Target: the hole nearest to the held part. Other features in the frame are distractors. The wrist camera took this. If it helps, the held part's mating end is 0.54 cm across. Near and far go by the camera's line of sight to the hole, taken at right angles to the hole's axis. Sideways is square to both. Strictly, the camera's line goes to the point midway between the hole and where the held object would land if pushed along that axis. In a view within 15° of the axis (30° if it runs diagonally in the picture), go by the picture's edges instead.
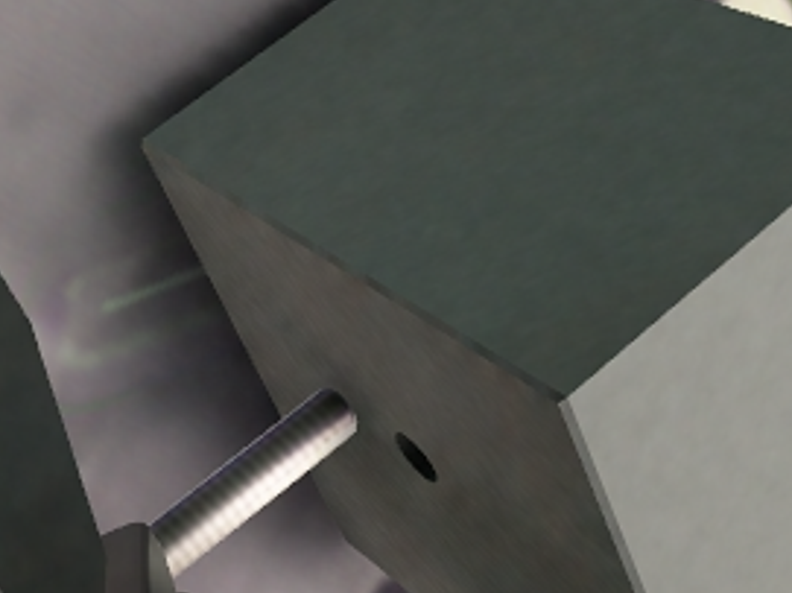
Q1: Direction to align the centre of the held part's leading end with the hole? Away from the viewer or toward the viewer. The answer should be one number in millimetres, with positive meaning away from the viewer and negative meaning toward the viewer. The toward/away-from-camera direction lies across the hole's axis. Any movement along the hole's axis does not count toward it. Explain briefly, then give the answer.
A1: Leading end at (343, 406), hole at (415, 457)
Gap along the axis ≈ 1.4 mm
Pushed straight in, it lands at (354, 397)
Its miss has a component of 9.8 px away from the viewer
Scale that way ≈ 2.67 px/mm
Offset = 9.8 / 2.67 = 3.7 mm
So: -3.7
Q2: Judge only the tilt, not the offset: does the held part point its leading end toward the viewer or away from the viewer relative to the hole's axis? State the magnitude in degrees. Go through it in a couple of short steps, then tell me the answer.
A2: If it were straight, the held part would be seen about 75° from end-on
It's seen about 76° from end-on
Its back end leans 76 - 75 = 1° away from the viewer, so its leading end points toward the viewer
So: toward, 1 degree
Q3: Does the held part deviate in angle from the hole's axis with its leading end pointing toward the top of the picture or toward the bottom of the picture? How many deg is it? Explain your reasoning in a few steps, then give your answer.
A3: Leading end at (343, 406)
20 mm back along its center line: (185, 531)
If it were straight, that would be at (187, 533)
The difference has a component of 2.3 px toward the top of the picture
At about 10.51 px/mm, that's 2.3 / 10.51 = 0.2 mm
Its back end leans asin(0.2 / 20) = 1° that way, so its leading end points toward the bottom of the picture
So: down, 1 degree
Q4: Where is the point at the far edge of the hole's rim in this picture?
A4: (409, 462)
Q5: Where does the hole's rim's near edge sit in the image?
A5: (422, 452)
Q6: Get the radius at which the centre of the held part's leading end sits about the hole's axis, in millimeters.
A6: 9.1 mm
